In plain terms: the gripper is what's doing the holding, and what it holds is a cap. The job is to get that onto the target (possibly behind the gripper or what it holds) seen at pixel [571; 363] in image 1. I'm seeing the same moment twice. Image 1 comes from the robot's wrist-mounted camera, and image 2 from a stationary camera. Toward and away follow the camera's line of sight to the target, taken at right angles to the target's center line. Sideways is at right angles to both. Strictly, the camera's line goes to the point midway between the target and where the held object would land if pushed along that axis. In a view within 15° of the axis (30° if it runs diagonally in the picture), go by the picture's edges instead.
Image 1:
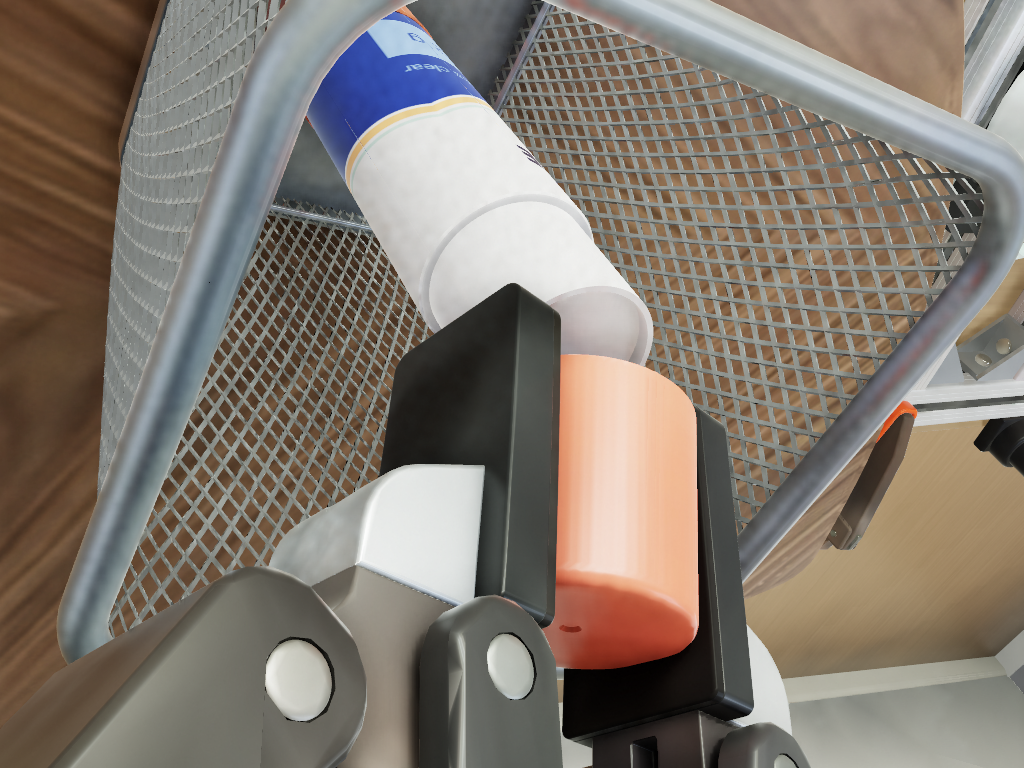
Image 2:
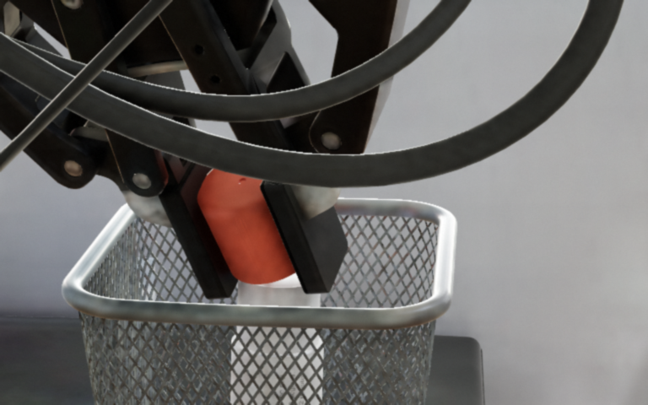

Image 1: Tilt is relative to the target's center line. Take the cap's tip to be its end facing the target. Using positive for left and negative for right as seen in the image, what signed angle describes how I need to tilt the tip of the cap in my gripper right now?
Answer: 31°

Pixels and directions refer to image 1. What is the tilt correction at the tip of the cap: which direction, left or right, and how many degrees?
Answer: Left, 31°

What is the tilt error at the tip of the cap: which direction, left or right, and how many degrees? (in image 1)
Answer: Right, 31°

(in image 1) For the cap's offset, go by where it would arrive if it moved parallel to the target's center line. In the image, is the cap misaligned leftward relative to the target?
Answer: Yes
